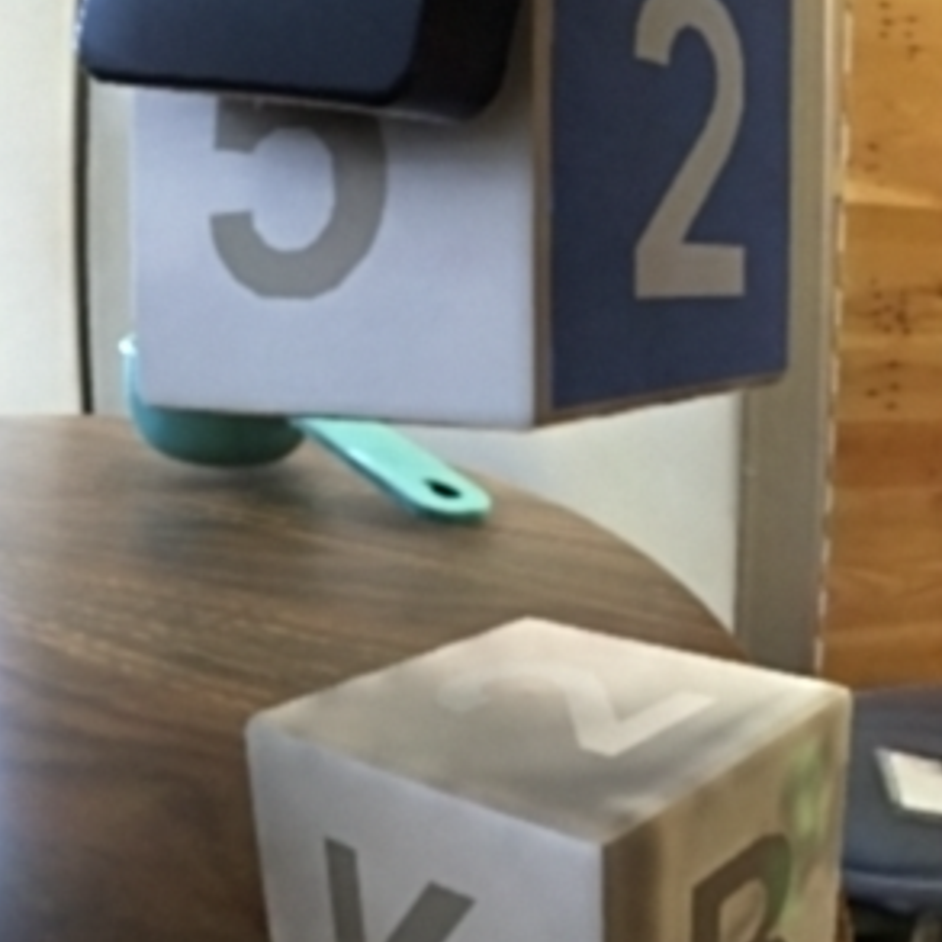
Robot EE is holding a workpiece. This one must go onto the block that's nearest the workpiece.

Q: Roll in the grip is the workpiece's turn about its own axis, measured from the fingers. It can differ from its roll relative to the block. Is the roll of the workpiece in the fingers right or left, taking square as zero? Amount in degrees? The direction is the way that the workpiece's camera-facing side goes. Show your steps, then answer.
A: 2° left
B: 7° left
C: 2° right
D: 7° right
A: Across its leading end, its midline runs from x=301, y=386 to x=690, y=406
Square in the fingers, that would run from x=284, y=388 to x=703, y=403
So it's rolled about 7° left
=> B
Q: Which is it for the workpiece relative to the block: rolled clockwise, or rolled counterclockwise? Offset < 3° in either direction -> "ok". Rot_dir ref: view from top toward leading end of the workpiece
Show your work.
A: Across its leading end, its midline runs from x=301, y=386 to x=690, y=406
Matched to the block, that would run from x=315, y=384 to x=678, y=408
So it's rolled about 5° counterclockwise
=> counterclockwise
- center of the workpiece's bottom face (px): x=473, y=393
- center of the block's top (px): x=555, y=700
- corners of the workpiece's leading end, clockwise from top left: x=129, y=411, x=437, y=368, x=795, y=385, x=537, y=438
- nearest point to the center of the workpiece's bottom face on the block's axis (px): x=553, y=391
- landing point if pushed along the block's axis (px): x=480, y=705
